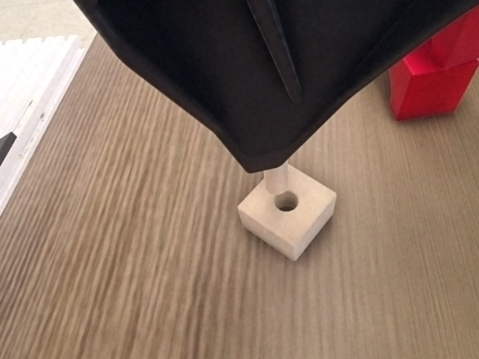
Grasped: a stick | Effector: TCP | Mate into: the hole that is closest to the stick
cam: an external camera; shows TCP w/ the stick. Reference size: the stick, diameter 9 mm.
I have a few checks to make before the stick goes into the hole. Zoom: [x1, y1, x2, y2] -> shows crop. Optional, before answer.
[210, 130, 310, 230]
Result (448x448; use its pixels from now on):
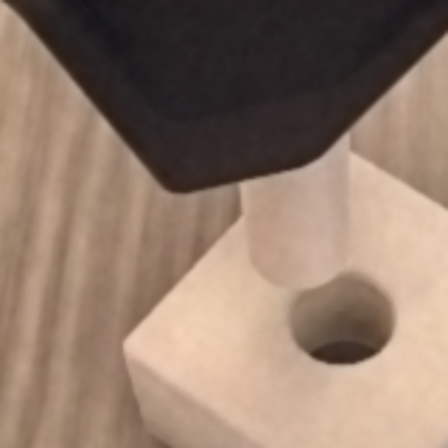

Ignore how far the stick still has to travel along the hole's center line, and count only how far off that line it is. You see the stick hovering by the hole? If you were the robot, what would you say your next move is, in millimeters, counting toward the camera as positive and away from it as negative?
+2.6 mm

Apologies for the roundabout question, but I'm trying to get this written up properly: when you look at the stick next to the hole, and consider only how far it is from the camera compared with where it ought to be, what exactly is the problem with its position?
It's too far from the camera
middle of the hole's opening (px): [341, 315]
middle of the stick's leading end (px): [299, 248]
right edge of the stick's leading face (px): [351, 244]
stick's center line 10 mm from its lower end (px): [294, 180]
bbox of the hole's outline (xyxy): [289, 271, 395, 362]
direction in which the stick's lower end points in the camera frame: [0.13, 0.56, 0.82]
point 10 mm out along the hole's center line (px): [338, 255]
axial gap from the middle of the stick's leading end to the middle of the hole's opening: 7.5 mm
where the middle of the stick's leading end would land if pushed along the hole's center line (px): [303, 293]
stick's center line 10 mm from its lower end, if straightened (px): [293, 181]
